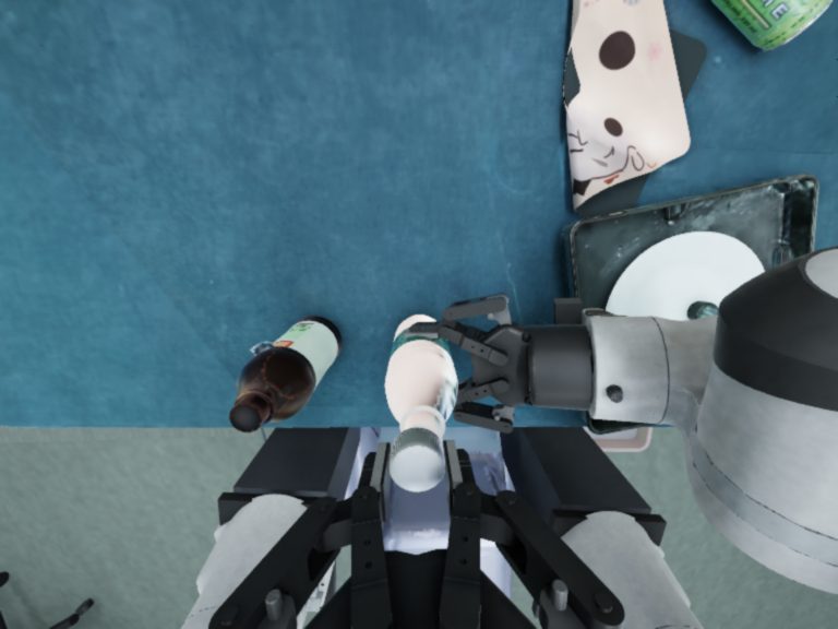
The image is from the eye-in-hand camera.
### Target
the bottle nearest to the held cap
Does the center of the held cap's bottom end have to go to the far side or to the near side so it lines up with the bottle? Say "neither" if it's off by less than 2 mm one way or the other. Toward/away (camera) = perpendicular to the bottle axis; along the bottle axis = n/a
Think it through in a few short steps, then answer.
Leading end at (417, 450), bottle at (423, 440)
Gap along the axis ≈ 10.6 mm
Pushed straight on, it lands at (417, 439)
Its miss has a component of 0.6 px to the near side
Scale that way ≈ 1.35 px/mm
Offset = 0.6 / 1.35 = 0.4 mm
Answer: neither
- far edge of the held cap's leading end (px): (417, 472)
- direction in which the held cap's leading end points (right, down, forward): [-0.01, -0.23, 0.97]
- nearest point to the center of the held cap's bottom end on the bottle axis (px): (423, 450)
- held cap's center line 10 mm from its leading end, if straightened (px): (417, 461)
